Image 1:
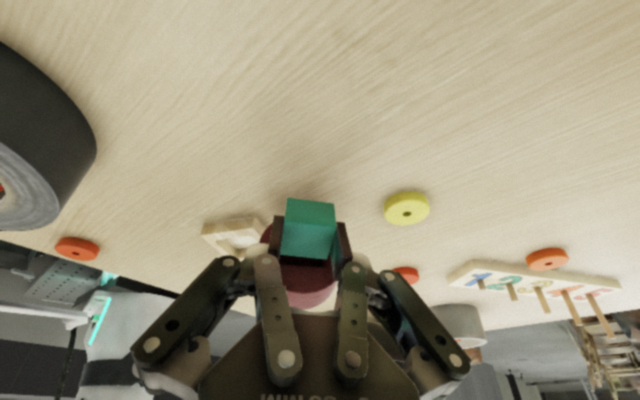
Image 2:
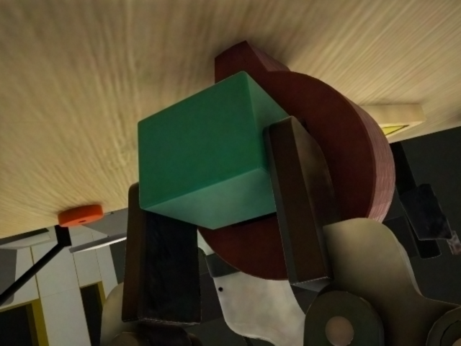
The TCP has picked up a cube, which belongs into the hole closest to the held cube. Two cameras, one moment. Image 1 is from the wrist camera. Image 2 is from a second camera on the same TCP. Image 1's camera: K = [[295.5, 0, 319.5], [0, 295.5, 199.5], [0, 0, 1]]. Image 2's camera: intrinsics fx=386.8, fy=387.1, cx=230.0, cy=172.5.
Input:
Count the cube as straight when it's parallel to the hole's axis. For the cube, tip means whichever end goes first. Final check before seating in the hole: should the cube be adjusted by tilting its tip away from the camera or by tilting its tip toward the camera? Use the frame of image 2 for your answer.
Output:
It should be adjusted by tilting its tip 2° away from the camera.

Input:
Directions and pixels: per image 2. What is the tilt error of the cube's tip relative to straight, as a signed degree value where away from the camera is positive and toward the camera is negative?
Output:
-2°

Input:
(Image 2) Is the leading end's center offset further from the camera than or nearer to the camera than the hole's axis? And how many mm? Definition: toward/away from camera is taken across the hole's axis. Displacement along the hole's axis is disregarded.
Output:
0 mm

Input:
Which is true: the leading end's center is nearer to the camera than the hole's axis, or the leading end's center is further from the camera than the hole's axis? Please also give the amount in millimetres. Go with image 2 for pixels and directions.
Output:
0 mm

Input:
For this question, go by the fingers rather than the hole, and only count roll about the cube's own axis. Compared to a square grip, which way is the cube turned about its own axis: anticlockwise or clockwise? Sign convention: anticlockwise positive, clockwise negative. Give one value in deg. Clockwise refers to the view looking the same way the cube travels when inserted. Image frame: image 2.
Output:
-1

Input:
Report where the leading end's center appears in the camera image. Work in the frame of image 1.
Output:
(303, 244)

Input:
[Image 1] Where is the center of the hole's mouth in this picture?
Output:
(303, 249)

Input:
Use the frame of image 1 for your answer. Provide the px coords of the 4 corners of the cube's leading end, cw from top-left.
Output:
(282, 230), (325, 235), (327, 260), (279, 255)

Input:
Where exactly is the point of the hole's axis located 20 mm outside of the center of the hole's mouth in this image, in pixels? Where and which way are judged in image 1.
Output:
(305, 236)

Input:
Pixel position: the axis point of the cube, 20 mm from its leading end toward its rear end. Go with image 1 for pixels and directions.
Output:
(308, 224)

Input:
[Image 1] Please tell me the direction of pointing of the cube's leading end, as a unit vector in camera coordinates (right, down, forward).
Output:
[-0.18, 0.79, 0.59]

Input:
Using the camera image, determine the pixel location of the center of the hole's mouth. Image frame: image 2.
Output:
(266, 175)

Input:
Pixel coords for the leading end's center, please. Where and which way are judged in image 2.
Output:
(254, 177)

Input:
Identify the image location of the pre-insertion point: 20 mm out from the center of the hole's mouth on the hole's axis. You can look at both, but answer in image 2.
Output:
(234, 174)

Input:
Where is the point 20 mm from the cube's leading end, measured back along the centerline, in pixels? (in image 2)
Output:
(217, 156)

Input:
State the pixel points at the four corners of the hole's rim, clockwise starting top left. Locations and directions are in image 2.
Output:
(212, 154), (303, 115), (330, 199), (232, 229)

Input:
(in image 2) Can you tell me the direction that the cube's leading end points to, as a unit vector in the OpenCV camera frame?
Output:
[0.52, 0.28, 0.80]

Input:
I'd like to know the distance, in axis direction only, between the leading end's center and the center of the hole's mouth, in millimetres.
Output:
9

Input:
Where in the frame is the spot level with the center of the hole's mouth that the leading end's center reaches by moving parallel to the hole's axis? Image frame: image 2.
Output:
(266, 177)

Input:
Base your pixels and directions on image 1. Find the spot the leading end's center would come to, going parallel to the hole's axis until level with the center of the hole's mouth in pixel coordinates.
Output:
(302, 250)
